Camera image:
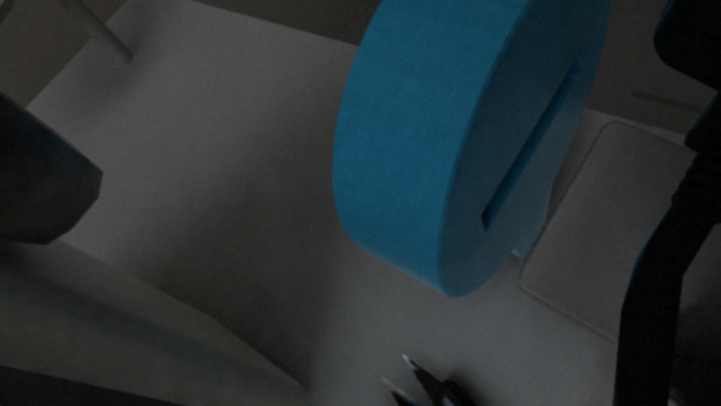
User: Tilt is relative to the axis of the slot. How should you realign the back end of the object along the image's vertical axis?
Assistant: Tilt it up

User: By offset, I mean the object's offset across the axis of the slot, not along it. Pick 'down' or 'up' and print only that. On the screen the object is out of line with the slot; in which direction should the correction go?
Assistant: up

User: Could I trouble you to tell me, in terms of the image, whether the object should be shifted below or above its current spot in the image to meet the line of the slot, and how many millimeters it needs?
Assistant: Above, 16.8 mm

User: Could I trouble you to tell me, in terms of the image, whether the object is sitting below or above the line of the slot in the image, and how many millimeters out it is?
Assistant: Below, 16.8 mm

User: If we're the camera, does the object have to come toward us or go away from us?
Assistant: toward us

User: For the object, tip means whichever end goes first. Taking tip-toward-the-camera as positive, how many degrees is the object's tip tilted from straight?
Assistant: 9 degrees

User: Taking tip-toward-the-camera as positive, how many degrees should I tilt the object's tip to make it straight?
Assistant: -9 degrees
